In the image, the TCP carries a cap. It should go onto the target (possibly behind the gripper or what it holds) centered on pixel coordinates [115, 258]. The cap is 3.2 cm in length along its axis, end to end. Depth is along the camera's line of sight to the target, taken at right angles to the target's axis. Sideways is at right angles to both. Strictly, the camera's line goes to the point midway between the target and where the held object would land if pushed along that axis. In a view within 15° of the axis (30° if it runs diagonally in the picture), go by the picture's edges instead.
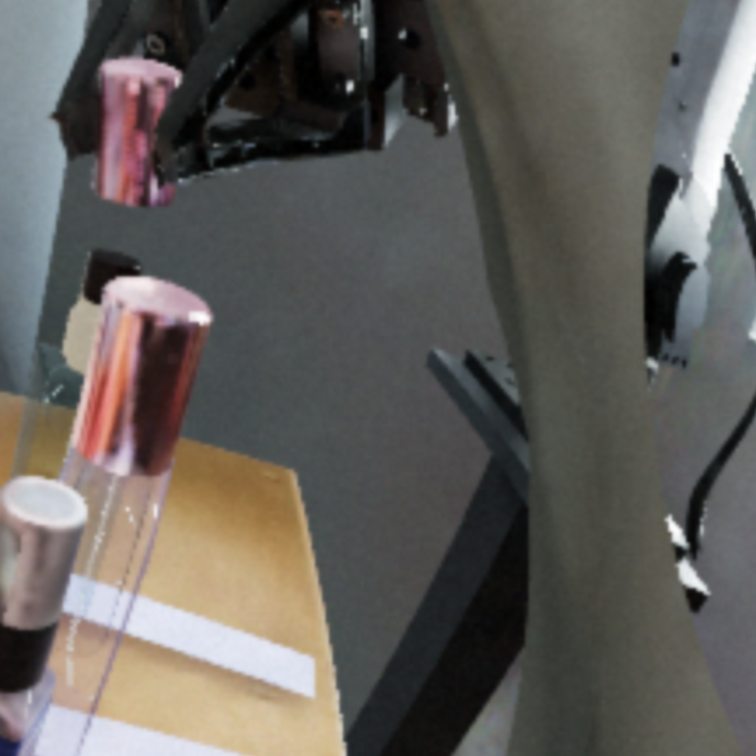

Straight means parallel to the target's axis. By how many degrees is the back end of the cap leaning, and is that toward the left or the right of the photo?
5°, toward the left.

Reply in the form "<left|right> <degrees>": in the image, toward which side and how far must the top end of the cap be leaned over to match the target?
right 5

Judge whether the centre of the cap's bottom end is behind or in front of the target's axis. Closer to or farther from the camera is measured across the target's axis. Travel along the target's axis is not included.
Behind
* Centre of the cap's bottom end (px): (133, 193)
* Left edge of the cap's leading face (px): (92, 188)
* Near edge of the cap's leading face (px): (131, 206)
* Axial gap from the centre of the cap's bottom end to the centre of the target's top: 14 mm
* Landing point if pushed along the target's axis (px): (122, 248)
